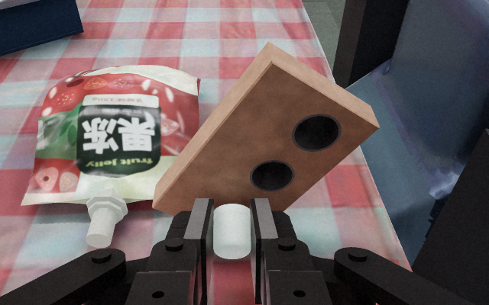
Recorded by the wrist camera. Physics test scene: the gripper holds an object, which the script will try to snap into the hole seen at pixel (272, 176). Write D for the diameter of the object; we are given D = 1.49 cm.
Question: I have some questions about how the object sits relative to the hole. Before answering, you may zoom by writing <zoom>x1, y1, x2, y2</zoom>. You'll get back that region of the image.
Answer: <zoom>120, 85, 340, 305</zoom>
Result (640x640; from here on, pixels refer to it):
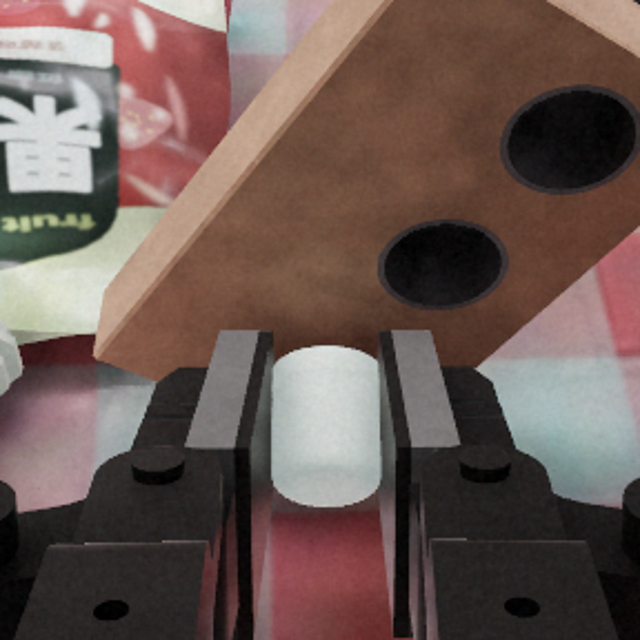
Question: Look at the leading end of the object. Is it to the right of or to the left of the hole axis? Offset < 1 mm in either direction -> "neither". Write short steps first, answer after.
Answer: Leading end at (327, 373), hole at (442, 266)
Gap along the axis ≈ 12.5 mm
Pushed straight in, it lands at (326, 303)
Its miss has a component of 118.3 px to the left
Scale that way ≈ 7.27 px/mm
Offset = 118.3 / 7.27 = 16.3 mm
Answer: Left
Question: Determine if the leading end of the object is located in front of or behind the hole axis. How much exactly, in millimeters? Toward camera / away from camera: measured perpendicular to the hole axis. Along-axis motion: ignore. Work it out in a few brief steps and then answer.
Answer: Leading end at (327, 373), hole at (442, 266)
Gap along the axis ≈ 12.5 mm
Pushed straight in, it lands at (326, 303)
Its miss has a component of 29.5 px away from the viewer
Scale that way ≈ 4.96 px/mm
Offset = 29.5 / 4.96 = 5.9 mm
Answer: Behind, 5.9 mm
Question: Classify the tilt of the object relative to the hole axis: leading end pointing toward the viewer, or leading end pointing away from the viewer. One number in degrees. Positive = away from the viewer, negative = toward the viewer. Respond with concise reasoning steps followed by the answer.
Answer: If it were straight, the object would be seen about 51° from end-on
It's seen about 61° from end-on
Its back end leans 61 - 51 = 10° away from the viewer, so its leading end points toward the viewer
Answer: -10
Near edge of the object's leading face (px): (323, 344)
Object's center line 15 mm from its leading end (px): (326, 479)
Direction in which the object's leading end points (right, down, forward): [-0.01, -0.79, 0.61]
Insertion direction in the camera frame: [-0.03, -0.68, 0.73]
